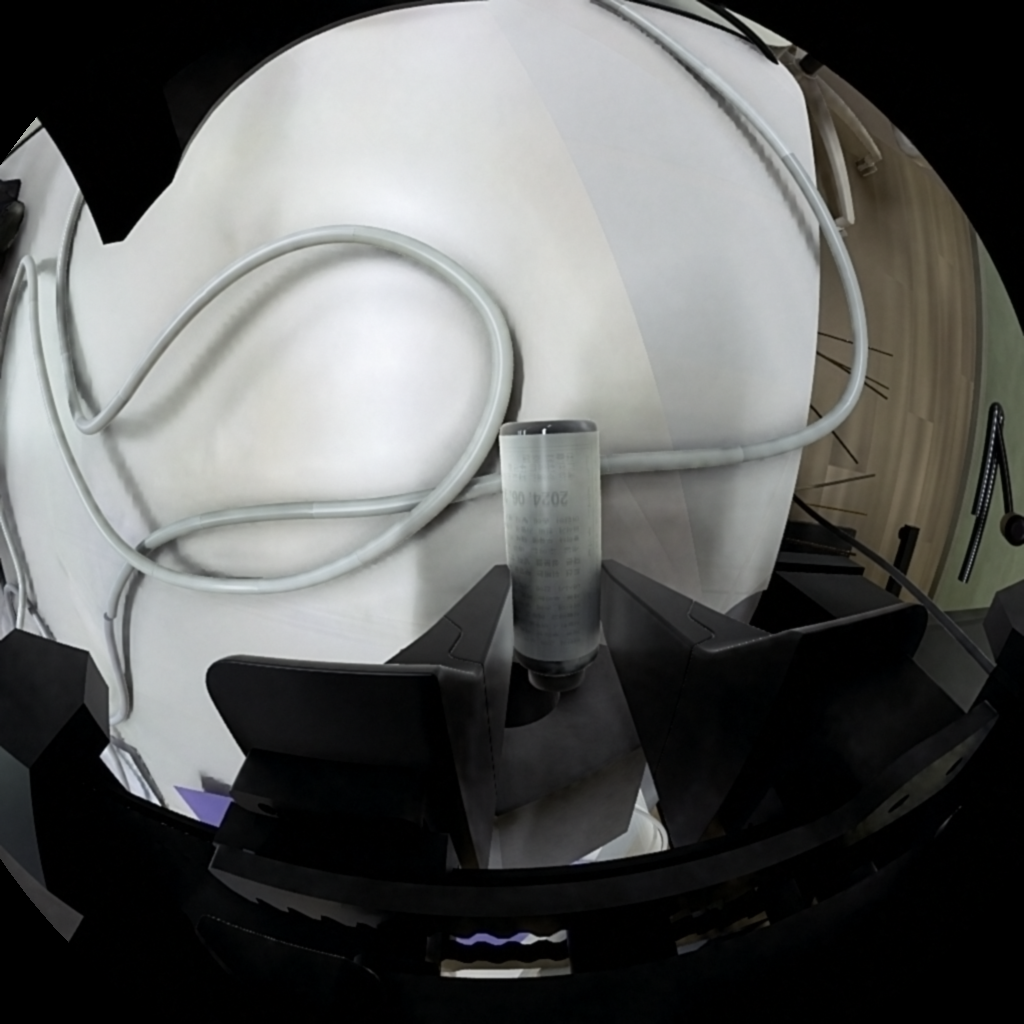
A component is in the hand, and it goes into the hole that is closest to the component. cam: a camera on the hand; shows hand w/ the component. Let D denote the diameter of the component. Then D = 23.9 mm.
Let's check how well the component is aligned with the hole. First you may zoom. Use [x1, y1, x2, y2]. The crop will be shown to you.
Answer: [310, 320, 850, 860]
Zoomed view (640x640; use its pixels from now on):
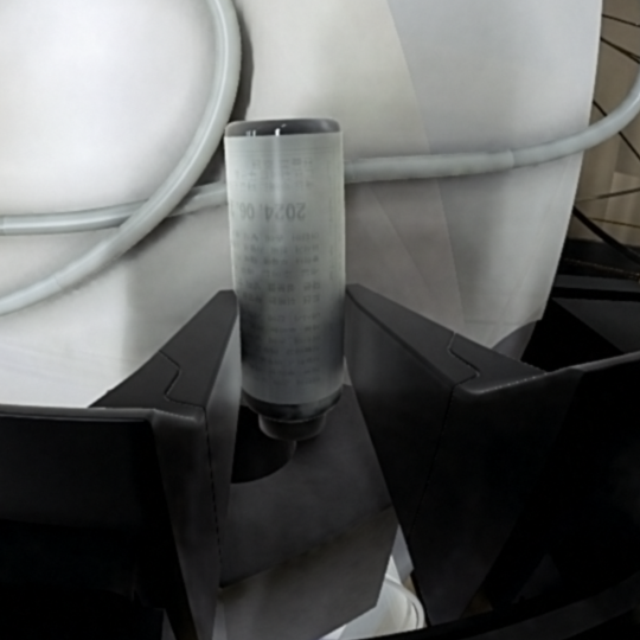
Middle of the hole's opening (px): (232, 440)
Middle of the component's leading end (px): (292, 421)
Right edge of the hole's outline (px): (296, 440)
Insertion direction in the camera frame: [0.03, 0.96, 0.26]
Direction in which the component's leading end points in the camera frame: [0.06, 0.98, 0.20]
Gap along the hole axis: 0.0022 m
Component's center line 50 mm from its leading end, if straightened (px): (296, 219)
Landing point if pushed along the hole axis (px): (292, 428)
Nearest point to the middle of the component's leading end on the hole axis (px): (232, 433)
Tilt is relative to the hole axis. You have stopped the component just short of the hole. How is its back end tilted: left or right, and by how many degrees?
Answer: Left, 2.0°
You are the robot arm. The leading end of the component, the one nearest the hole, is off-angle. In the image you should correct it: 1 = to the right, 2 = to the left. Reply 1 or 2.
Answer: 2
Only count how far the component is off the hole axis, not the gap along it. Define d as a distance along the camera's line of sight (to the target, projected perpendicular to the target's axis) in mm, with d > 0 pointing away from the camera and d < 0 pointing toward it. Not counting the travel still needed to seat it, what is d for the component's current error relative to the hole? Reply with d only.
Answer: 4.5
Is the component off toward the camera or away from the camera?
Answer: away from the camera
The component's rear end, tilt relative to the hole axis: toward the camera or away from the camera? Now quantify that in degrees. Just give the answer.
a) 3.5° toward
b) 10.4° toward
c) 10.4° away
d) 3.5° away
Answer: d
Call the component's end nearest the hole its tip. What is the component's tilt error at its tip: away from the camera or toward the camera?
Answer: The tip is off by 3.5° toward the camera.
